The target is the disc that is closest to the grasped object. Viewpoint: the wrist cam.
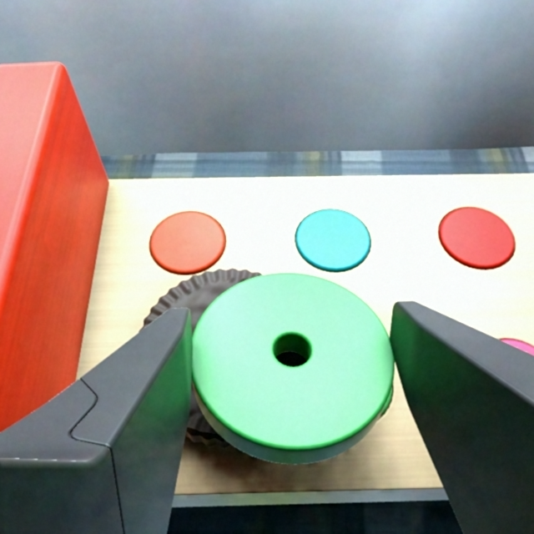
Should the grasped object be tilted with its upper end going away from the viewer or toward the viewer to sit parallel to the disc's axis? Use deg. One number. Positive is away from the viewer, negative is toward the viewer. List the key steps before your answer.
Bottom at x=290, y=368
10 mm back along its center line: x=293, y=343
If it were straight, that would be at x=292, y=350
The difference has a component of 7.7 px away from the viewer
At about 4.54 px/mm, that's 7.7 / 4.54 = 1.7 mm
Its upper end leans asin(1.7 / 10) = 10° that way, so its bottom points toward the viewer
=> -10

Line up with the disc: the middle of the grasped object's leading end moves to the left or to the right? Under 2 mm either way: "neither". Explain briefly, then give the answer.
Bottom at x=290, y=368, disc at x=227, y=345
Gap along the axis ≈ 8.4 mm
Pushed straight on, it lands at x=288, y=381
Its miss has a component of 59.9 px to the right
Scale that way ≈ 4.19 px/mm
Offset = 59.9 / 4.19 = 14.3 mm
=> Left

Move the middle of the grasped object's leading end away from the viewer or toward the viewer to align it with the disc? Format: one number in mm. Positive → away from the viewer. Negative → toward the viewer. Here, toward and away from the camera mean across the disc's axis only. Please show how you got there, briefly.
Bottom at x=290, y=368, disc at x=227, y=345
Gap along the axis ≈ 8.4 mm
Pushed straight on, it lands at x=288, y=381
Its miss has a component of 37.3 px toward the viewer
Scale that way ≈ 3.97 px/mm
Offset = 37.3 / 3.97 = 9.4 mm
=> 9.4

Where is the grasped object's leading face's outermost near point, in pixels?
x=297, y=465

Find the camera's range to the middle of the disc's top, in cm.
13.1 cm

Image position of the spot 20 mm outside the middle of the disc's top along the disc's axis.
x=222, y=307

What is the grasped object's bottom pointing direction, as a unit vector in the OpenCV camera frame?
[-0.03, 0.66, 0.75]

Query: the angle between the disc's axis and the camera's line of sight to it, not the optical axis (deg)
23

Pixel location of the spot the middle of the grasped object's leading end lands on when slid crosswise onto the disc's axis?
x=225, y=330

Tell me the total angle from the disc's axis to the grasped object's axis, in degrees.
10
